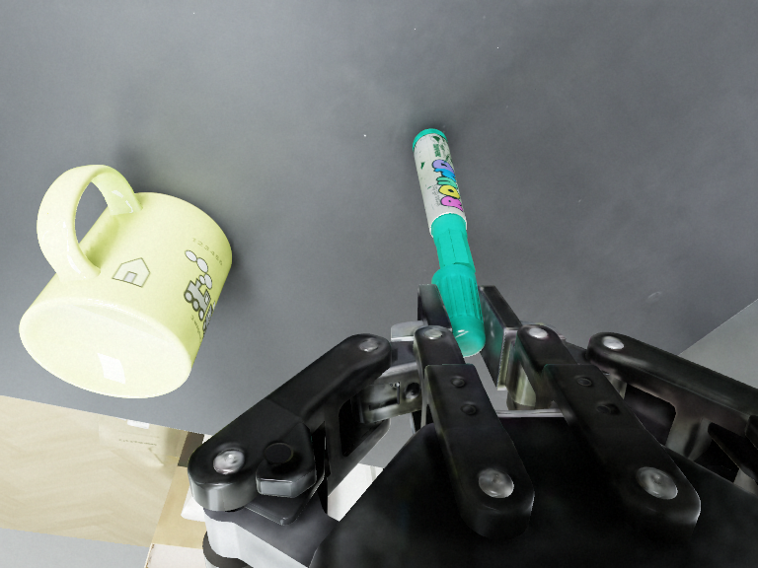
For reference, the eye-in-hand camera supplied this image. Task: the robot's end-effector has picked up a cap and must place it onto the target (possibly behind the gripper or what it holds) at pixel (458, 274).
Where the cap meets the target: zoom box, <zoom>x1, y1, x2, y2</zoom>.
<zoom>380, 240, 520, 380</zoom>
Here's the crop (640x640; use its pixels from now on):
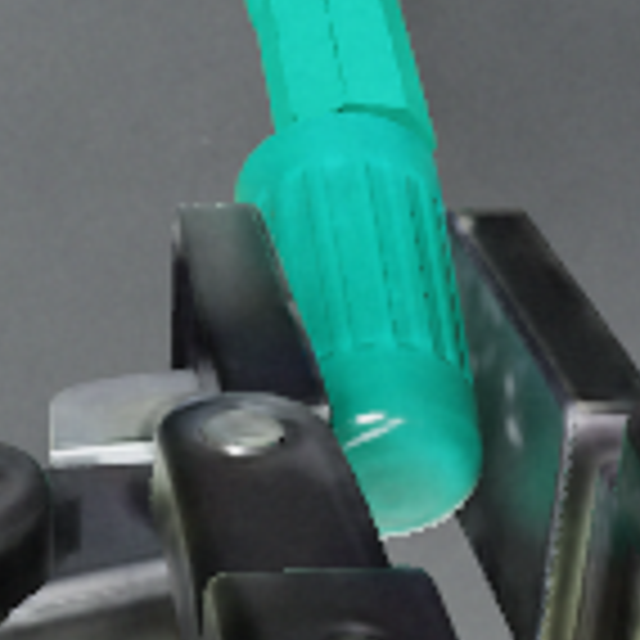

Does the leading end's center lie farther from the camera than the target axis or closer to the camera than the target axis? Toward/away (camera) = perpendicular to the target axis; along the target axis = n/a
farther

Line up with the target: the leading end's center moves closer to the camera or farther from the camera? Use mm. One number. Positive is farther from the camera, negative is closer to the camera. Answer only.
-1.5

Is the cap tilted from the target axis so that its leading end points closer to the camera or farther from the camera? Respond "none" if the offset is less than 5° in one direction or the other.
none

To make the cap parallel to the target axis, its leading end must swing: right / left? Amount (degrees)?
1° left

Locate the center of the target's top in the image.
[359, 159]

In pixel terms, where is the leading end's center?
[333, 187]

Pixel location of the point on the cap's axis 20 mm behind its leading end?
[363, 361]

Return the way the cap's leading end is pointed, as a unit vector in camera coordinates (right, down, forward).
[0.01, -0.69, 0.73]

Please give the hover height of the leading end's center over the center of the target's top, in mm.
1.2

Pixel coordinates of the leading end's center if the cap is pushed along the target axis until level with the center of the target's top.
[332, 178]
